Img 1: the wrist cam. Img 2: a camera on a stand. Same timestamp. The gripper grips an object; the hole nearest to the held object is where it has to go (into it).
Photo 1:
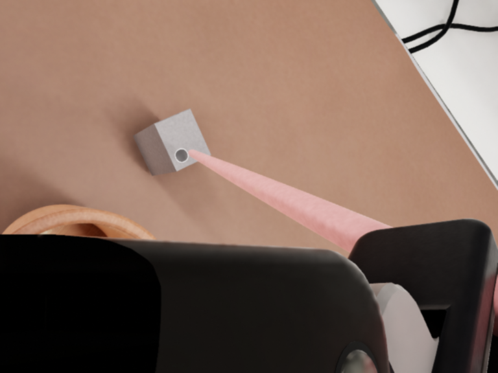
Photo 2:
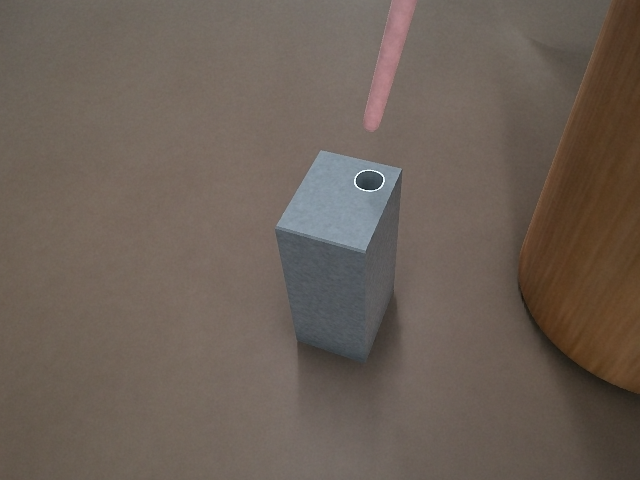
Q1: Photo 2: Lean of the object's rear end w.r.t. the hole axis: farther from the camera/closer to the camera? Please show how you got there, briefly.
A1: Leading end at (369, 130)
20 mm back along its center line: (389, 54)
If it were straight, that would be at (369, 56)
The difference has a component of 3.3 px farther from the camera
At about 2.65 px/mm, that's 3.3 / 2.65 = 1.2 mm
Its rear end leans asin(1.2 / 20) = 3° that way, so its leading end points closer to the camera
Final answer: farther
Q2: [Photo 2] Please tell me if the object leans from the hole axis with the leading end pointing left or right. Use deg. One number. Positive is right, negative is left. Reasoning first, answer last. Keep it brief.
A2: Leading end at (369, 130)
20 mm back along its center line: (389, 54)
If it were straight, that would be at (369, 56)
The difference has a component of 19.8 px right
At about 4.7 px/mm, that's 19.8 / 4.7 = 4.2 mm
Its rear end leans asin(4.2 / 20) = 12° that way, so its leading end points left
Final answer: -12
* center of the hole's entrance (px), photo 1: (181, 155)
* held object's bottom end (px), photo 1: (191, 152)
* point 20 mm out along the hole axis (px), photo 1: (192, 152)
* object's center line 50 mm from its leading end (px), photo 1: (214, 163)
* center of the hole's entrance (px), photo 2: (369, 180)
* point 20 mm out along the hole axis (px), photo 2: (369, 120)
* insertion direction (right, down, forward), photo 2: [0.06, 0.63, 0.78]
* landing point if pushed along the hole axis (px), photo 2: (368, 180)
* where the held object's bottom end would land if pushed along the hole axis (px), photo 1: (181, 155)
